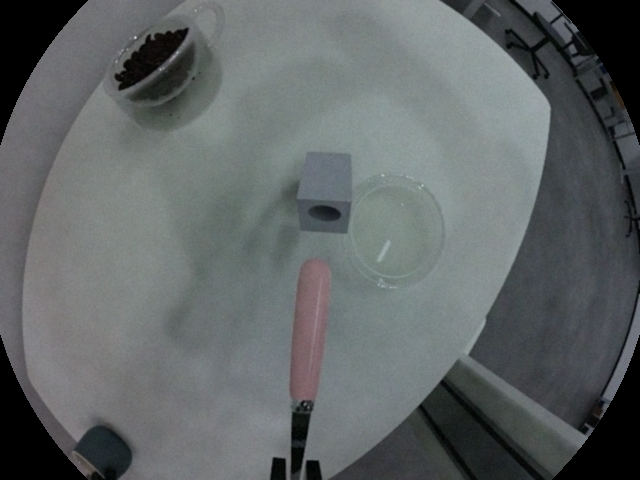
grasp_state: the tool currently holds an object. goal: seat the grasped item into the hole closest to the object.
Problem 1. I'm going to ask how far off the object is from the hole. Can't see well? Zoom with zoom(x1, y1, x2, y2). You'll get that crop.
zoom(200, 160, 440, 400)
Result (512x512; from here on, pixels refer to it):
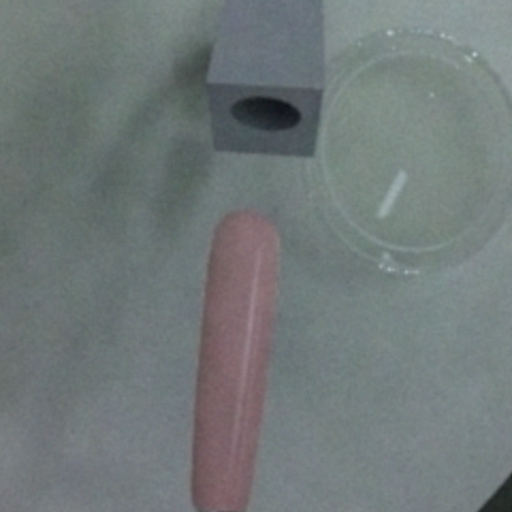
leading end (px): [248, 210]
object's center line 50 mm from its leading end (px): [224, 444]
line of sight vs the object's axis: 73°
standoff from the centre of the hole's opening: 23 mm
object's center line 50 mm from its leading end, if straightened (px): [224, 447]
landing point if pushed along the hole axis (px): [256, 129]
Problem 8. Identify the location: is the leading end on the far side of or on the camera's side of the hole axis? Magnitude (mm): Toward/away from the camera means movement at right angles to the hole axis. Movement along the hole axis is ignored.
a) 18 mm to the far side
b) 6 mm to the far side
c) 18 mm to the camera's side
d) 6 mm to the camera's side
b
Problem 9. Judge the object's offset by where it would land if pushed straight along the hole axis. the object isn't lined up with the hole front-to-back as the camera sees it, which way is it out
back, away from the camera
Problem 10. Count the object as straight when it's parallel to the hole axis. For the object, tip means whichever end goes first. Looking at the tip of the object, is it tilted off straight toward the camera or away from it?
Toward
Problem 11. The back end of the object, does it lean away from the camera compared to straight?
Yes
